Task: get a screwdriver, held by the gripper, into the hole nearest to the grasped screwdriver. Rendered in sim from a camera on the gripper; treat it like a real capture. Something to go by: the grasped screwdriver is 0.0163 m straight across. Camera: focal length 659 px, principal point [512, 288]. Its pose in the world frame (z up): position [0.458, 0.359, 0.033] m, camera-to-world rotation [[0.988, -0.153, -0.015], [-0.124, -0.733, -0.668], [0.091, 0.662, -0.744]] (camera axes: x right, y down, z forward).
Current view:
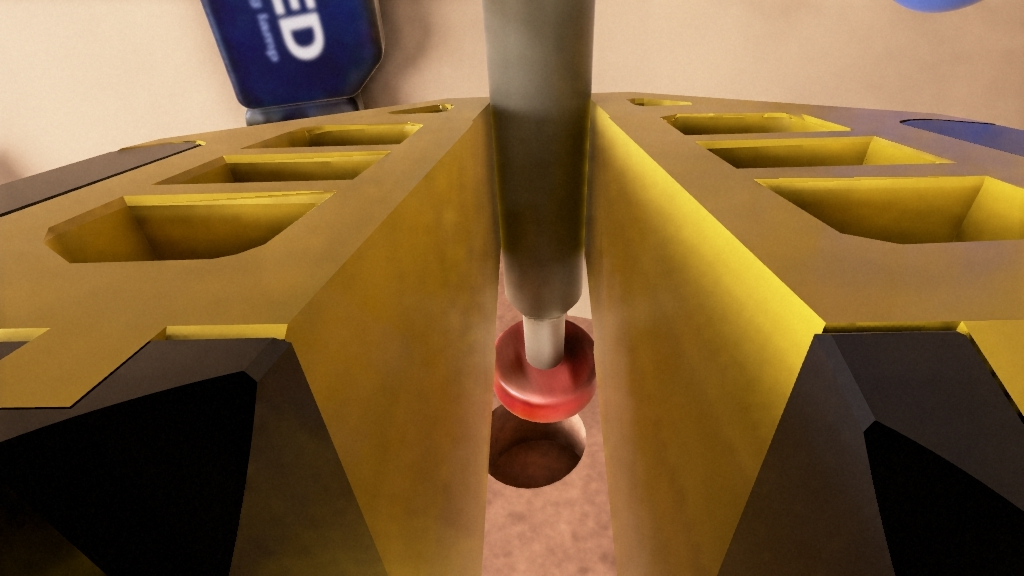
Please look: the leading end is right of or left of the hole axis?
Right

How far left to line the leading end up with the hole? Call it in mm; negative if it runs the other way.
3.9

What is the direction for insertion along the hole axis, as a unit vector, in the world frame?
[0.00, -1.00, 0.00]

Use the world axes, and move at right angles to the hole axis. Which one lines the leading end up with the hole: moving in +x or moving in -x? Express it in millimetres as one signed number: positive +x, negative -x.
-4.0

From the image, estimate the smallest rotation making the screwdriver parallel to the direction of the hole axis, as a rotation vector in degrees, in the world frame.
[-4, 0, 4]

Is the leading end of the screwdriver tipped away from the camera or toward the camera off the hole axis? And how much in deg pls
Away, 5°

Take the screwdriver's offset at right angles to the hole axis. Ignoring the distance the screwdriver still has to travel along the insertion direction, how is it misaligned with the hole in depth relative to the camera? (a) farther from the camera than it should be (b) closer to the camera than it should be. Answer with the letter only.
b
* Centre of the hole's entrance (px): [530, 438]
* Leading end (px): [545, 379]
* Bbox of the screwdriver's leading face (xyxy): [492, 339, 597, 425]
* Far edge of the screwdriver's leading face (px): [538, 339]
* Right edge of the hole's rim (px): [585, 430]
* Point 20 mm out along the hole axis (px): [517, 366]
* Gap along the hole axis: 19.7 mm
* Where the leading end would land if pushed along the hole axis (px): [555, 451]
